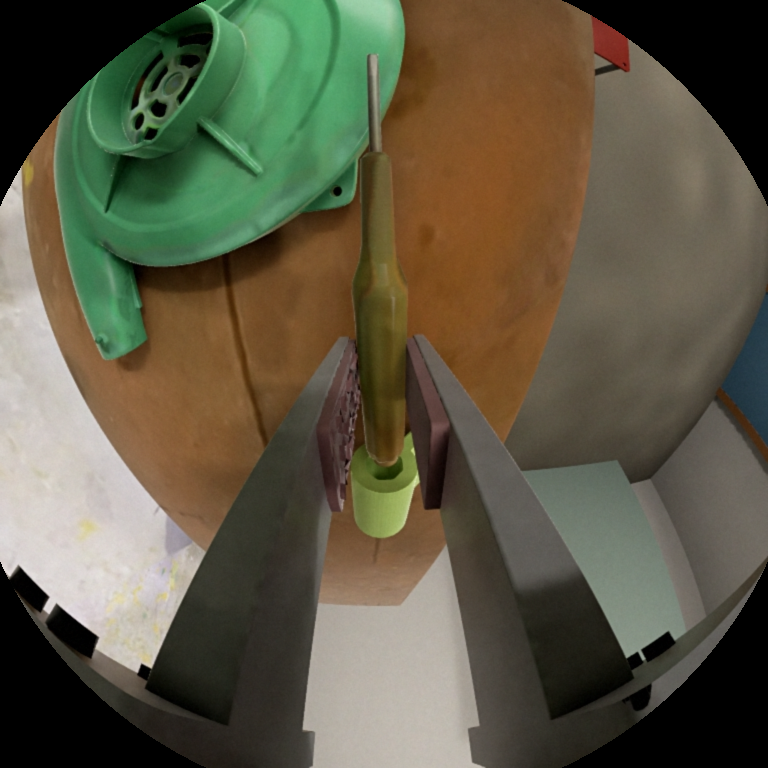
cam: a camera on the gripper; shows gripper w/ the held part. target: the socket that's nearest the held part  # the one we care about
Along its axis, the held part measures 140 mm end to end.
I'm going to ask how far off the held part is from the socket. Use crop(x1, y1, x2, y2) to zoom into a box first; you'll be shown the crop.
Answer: crop(290, 310, 510, 530)
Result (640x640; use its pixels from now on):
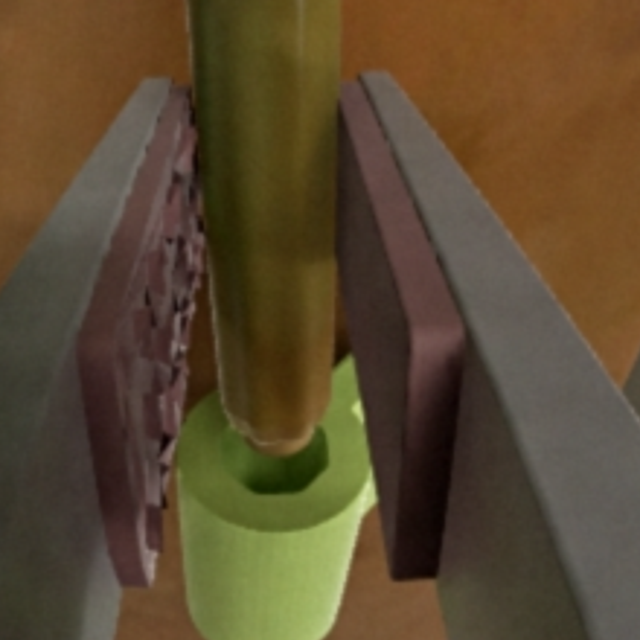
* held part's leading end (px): [277, 436]
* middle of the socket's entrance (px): [274, 449]
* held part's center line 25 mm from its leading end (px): [272, 296]
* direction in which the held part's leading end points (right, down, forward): [0.03, 0.84, 0.54]
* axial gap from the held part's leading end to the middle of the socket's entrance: 8.1 mm
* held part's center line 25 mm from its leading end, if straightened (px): [287, 311]
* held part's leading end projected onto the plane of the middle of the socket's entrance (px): [274, 469]
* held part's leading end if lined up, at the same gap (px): [277, 416]

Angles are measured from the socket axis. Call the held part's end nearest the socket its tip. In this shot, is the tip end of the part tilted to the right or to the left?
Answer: It's tilted to the right.

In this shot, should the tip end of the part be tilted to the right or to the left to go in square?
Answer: It should be tilted to the left.

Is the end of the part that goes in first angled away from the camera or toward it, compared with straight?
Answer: toward

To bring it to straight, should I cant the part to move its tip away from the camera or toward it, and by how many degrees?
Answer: Tip away from the camera, 6°

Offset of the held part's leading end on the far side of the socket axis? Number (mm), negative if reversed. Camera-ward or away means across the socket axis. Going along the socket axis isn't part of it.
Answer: -3.7
